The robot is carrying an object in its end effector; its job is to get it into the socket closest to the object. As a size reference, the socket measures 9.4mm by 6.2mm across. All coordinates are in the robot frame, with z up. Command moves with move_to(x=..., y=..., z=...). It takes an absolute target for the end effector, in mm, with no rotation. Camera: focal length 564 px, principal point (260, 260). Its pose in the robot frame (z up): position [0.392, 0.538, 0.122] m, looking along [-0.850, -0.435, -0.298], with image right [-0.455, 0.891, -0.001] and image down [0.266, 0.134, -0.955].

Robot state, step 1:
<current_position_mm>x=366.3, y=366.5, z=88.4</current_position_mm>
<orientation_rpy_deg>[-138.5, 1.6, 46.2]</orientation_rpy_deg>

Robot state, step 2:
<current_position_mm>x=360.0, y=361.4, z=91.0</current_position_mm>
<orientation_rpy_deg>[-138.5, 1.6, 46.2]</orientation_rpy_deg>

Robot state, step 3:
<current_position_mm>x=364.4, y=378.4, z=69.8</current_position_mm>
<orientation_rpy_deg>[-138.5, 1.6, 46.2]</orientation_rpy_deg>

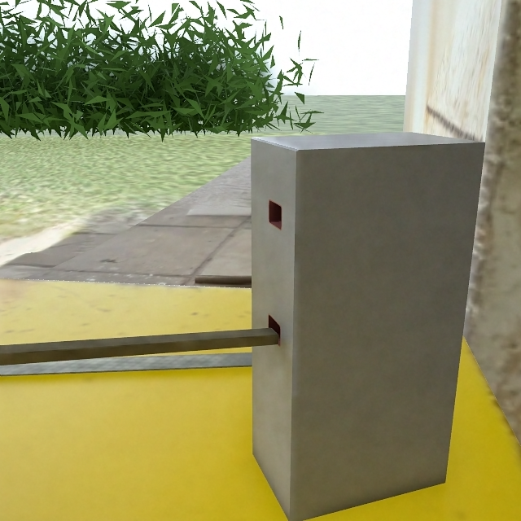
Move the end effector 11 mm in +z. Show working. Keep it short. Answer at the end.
Now at x=364.4, y=378.4, z=69.8
Move by x=0.0, y=0.0, z=11.0
x: 364.4 + 0.0 = 364.4
y: 378.4 + 0.0 = 378.4
z: 69.8 + 11.0 = 80.8
Final answer: move_to(x=364.4, y=378.4, z=80.8)
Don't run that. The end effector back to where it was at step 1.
move_to(x=366.3, y=366.5, z=88.4)
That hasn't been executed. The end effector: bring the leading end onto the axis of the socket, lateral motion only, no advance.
move_to(x=362.0, y=375.9, z=70.0)
